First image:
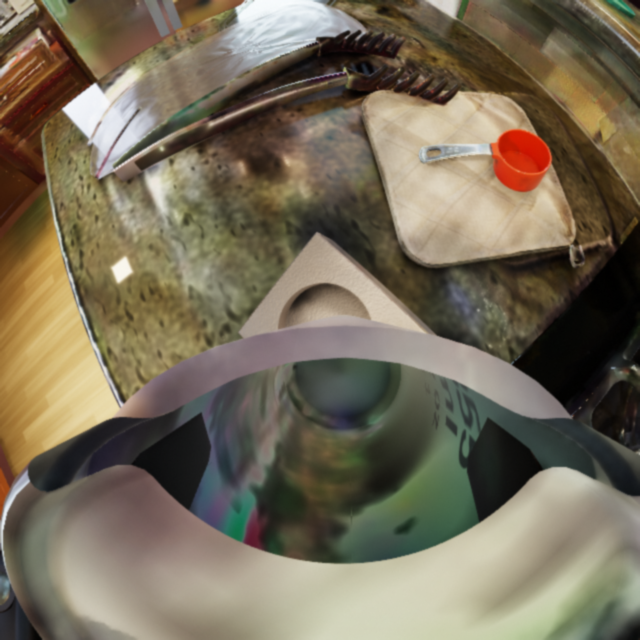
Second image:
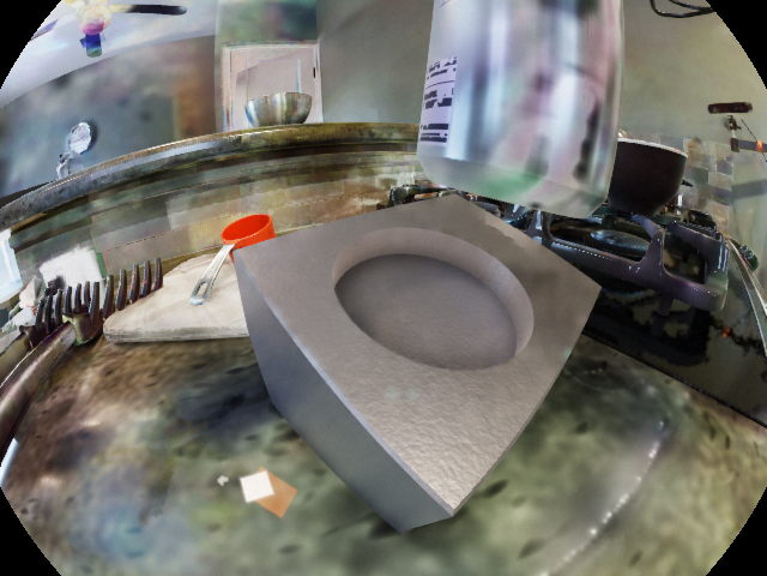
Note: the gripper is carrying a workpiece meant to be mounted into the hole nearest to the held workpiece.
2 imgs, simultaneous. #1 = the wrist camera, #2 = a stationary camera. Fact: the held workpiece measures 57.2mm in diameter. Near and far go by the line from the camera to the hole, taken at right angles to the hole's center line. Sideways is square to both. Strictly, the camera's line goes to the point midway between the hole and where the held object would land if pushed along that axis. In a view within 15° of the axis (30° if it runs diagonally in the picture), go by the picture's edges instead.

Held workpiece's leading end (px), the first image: (342, 371)
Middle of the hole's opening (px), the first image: (323, 333)
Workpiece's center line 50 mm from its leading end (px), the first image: (342, 396)
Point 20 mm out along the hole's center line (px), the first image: (312, 338)
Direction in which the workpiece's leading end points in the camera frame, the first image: [0.07, -0.02, 1.00]
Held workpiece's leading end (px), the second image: (508, 194)
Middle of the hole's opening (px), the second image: (439, 281)
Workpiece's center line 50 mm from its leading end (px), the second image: (528, 39)
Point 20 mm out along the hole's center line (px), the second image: (461, 217)
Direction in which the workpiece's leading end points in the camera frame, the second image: [-0.11, 0.89, 0.44]
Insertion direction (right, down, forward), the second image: [-0.17, 0.75, 0.64]
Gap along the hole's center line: 23.8 mm
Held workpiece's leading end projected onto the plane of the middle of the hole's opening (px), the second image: (482, 258)
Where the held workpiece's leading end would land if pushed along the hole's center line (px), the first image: (352, 361)
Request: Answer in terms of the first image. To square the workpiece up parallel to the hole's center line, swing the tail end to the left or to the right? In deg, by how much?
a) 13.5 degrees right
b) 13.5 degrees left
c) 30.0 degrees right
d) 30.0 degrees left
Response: b
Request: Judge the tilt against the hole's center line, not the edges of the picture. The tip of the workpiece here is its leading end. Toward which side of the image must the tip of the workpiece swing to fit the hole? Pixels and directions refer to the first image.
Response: Right
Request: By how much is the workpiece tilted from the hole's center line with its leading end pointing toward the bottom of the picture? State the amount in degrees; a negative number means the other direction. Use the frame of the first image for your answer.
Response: 4.7
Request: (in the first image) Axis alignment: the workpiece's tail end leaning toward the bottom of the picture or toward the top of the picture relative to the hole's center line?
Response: Up
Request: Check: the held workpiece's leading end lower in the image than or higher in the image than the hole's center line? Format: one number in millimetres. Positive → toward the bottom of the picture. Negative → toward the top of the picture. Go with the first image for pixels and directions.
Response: 15.7
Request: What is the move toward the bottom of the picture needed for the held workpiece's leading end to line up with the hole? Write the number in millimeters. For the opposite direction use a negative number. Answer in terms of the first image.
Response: -15.7
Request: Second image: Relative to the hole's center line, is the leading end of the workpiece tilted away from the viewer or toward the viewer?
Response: Toward
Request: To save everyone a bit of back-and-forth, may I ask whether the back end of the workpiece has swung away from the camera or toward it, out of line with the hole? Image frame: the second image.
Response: Away
